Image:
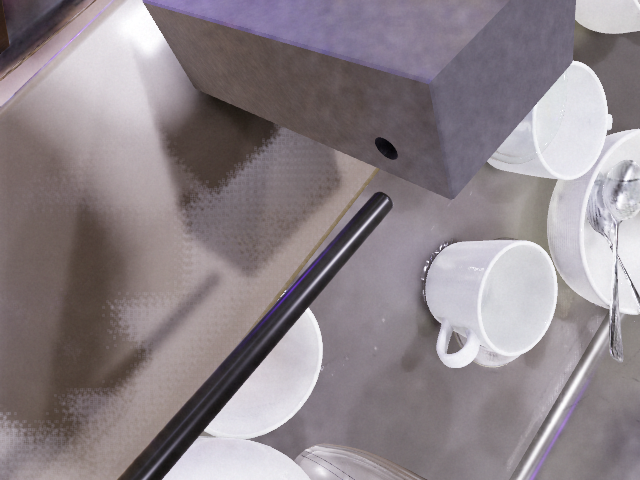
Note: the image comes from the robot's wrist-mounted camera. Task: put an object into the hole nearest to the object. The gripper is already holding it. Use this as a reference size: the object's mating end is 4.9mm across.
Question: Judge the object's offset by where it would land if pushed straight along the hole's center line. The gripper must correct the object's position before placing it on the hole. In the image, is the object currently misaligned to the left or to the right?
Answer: To the right

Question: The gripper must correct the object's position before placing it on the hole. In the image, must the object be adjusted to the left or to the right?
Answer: To the left

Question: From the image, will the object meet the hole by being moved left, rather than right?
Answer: Yes
